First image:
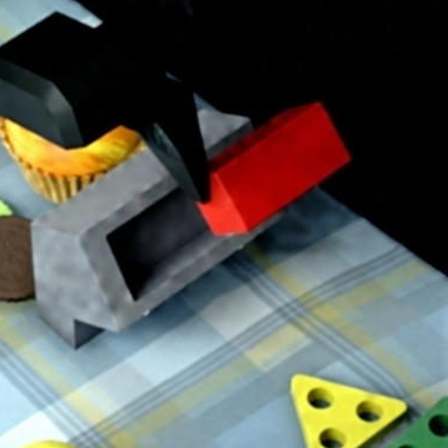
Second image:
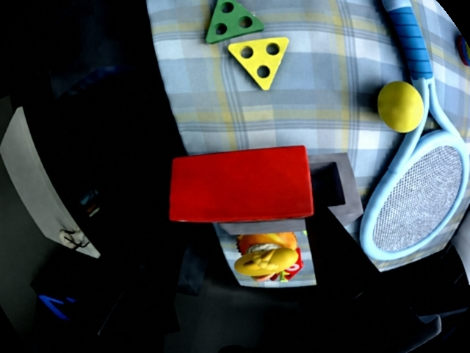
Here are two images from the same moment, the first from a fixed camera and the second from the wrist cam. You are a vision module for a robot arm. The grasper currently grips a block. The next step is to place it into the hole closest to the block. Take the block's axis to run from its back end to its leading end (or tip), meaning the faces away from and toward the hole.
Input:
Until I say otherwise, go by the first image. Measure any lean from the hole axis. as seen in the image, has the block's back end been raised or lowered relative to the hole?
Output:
it's been raised.
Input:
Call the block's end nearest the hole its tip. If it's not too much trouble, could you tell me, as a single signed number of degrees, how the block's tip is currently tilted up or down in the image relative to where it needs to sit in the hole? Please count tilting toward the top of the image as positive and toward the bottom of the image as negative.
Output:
-9°
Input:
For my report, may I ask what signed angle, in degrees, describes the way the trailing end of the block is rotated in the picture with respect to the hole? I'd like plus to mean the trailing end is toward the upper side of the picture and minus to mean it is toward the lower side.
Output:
+9°
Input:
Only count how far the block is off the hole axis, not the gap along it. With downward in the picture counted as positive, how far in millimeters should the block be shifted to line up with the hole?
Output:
+32 mm
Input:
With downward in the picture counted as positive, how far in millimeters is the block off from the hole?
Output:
-32 mm
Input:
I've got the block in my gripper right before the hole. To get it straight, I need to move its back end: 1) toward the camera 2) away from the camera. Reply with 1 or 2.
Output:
2
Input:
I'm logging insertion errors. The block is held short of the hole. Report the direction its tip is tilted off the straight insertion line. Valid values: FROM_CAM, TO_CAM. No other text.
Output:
FROM_CAM
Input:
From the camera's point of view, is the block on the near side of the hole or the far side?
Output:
The far side.
